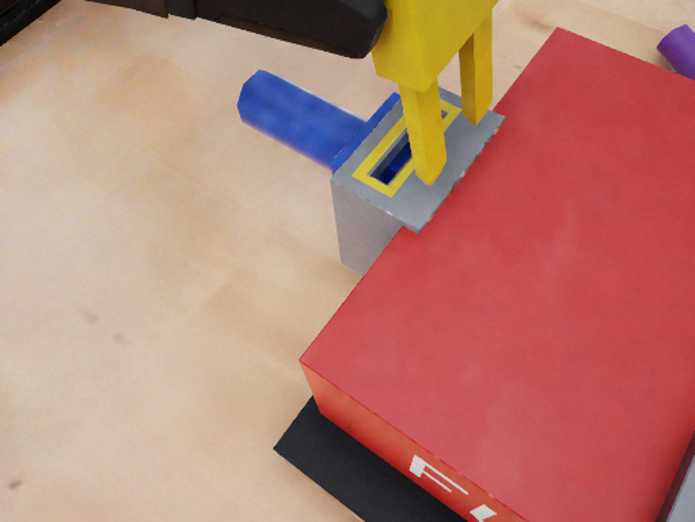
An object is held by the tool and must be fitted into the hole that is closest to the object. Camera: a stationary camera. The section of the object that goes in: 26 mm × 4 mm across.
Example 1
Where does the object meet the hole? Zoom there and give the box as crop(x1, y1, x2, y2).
crop(210, 0, 610, 400)
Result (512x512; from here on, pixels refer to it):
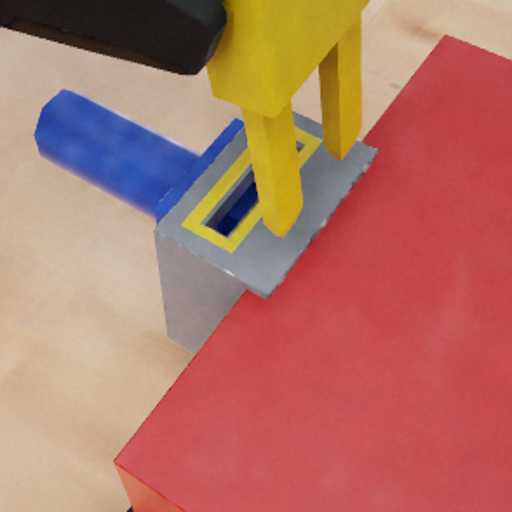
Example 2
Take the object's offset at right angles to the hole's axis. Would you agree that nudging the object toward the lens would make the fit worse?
Yes
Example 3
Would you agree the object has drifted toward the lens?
Yes
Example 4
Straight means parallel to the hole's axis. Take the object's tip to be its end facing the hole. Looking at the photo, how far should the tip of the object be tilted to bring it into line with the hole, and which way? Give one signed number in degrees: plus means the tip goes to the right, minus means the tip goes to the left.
-10°
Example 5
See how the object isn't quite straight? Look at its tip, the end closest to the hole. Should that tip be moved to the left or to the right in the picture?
Left
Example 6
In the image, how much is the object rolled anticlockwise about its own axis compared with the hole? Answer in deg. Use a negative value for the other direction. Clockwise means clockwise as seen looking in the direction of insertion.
-1
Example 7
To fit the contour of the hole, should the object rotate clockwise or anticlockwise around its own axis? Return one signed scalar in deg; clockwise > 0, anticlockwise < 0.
-1
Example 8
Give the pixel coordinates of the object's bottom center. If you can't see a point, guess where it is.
[315, 189]
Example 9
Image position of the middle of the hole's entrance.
[253, 181]
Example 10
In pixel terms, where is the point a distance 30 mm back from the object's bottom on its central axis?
[303, 56]
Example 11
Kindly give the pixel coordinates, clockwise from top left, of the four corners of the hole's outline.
[277, 130], [304, 143], [228, 237], [199, 221]
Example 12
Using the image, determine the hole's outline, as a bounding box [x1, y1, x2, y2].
[199, 130, 304, 237]
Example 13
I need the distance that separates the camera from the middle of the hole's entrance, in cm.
14.8 cm
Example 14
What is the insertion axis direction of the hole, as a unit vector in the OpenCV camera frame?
[0.05, 0.47, 0.88]
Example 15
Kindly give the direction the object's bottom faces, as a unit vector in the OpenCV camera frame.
[0.22, 0.47, 0.86]
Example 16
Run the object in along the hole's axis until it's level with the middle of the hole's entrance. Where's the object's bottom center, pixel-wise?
[308, 225]
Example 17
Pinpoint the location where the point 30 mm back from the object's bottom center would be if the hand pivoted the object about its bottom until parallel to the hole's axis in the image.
[340, 53]
